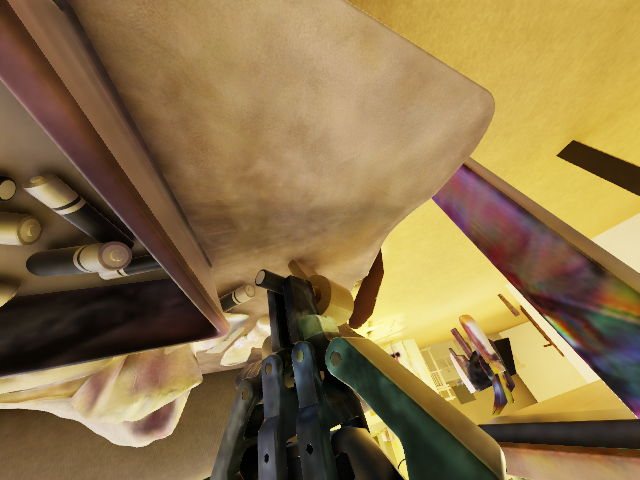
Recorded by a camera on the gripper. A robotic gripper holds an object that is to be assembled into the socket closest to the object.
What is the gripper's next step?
Swing the object's back end 3 deg nearer to the camera, pivoting on its leading end. Then push it straight in.
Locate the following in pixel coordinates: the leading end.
(311,295)
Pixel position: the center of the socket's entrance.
(312,296)
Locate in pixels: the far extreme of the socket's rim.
(305,293)
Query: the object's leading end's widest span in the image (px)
15
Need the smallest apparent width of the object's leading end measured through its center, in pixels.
10
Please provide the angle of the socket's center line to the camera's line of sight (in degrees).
40
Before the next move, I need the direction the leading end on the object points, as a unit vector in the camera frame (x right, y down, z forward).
[0.63, 0.42, 0.66]
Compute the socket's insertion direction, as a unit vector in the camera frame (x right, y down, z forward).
[0.58, 0.42, 0.69]
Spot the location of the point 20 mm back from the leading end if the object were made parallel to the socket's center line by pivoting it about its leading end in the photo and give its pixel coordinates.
(292,288)
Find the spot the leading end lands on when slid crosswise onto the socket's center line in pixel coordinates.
(311,295)
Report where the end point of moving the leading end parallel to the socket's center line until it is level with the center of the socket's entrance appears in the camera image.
(312,296)
